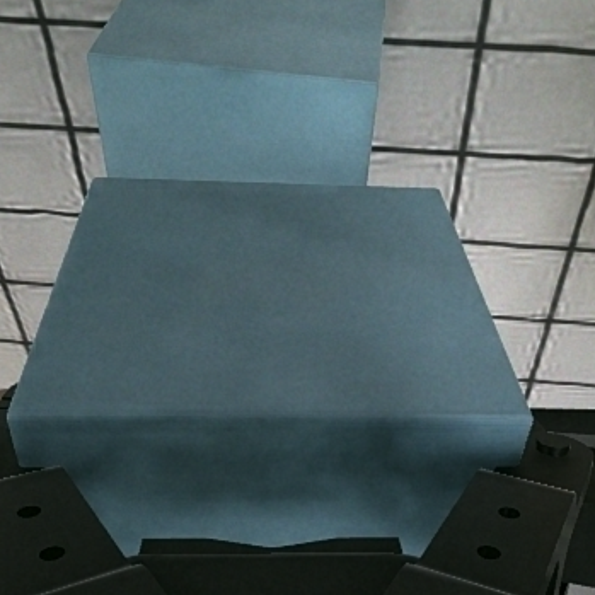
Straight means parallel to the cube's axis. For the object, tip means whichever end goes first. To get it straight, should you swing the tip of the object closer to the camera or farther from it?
closer

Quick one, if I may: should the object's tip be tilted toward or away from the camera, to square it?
Toward

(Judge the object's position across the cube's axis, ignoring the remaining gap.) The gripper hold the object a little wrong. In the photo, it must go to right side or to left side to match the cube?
Left side

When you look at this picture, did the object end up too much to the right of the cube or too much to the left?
right

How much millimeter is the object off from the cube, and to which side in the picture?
15.2 mm to the right

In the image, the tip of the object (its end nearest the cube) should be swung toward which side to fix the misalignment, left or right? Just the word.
right

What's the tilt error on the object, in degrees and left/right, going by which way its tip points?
7° left

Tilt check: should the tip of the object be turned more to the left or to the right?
right
